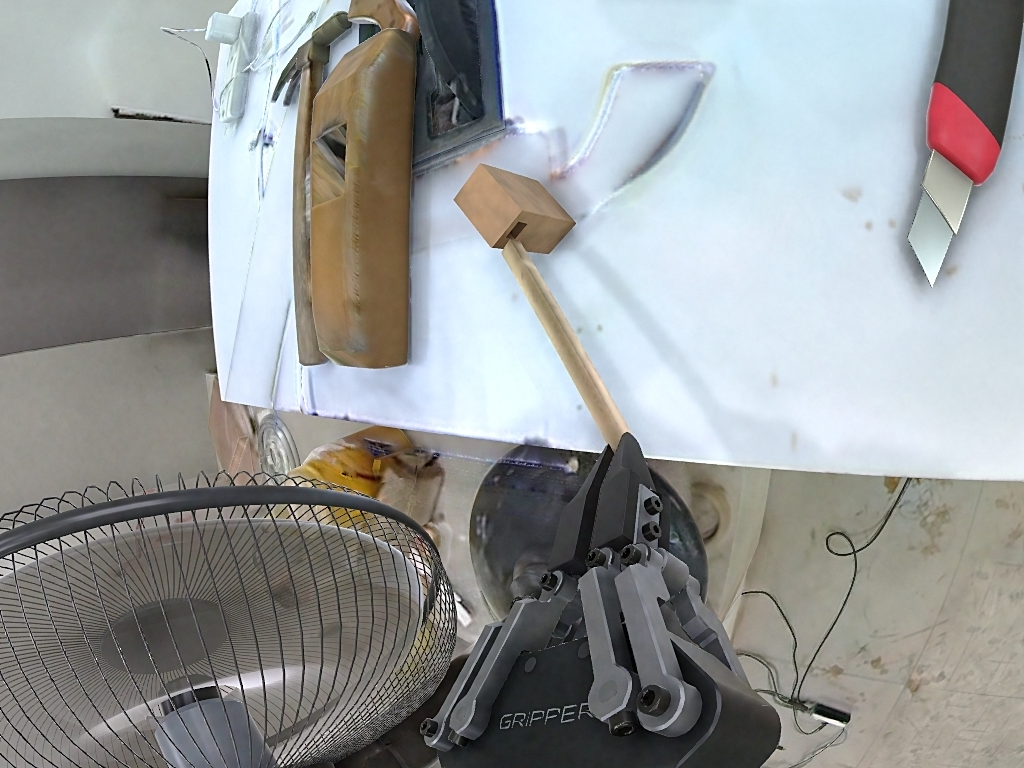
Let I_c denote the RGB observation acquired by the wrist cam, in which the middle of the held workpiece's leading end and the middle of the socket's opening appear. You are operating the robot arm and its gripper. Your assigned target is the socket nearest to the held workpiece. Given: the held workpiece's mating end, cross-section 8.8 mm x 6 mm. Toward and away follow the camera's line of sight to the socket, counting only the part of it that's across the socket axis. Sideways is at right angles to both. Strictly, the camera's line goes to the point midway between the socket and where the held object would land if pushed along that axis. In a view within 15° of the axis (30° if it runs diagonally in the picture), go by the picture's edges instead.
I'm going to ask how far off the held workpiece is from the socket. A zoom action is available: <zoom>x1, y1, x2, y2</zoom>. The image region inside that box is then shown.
<zoom>440, 200, 550, 310</zoom>
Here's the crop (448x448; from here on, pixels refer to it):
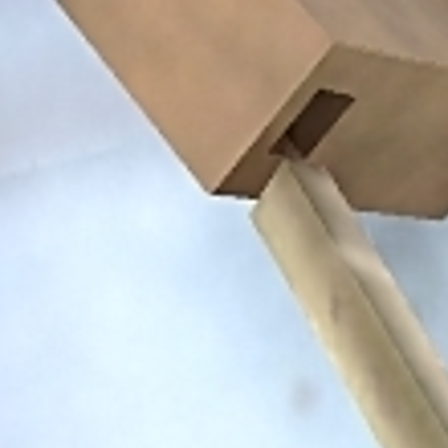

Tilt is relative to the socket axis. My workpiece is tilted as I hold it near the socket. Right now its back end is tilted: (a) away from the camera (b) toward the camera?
b

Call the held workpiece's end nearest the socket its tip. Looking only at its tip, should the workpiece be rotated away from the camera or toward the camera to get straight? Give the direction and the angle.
Toward the camera, 7.9°

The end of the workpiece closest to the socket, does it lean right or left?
It leans right.

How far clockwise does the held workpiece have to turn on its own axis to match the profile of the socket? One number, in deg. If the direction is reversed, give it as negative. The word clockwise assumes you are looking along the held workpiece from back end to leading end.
8.9

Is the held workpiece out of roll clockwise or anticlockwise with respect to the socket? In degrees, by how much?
anticlockwise, 8.9°

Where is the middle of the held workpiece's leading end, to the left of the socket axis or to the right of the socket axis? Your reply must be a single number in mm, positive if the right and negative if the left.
-7

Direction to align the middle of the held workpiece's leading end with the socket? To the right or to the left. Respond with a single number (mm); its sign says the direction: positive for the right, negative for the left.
7
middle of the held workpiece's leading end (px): (285, 189)
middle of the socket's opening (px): (312, 124)
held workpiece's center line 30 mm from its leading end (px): (402, 387)
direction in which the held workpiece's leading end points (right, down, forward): [-0.41, -0.83, 0.37]
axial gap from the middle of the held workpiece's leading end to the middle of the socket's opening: 4 mm
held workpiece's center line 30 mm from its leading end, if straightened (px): (437, 383)
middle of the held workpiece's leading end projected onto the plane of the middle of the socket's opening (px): (267, 167)
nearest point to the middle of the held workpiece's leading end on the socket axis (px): (330, 146)
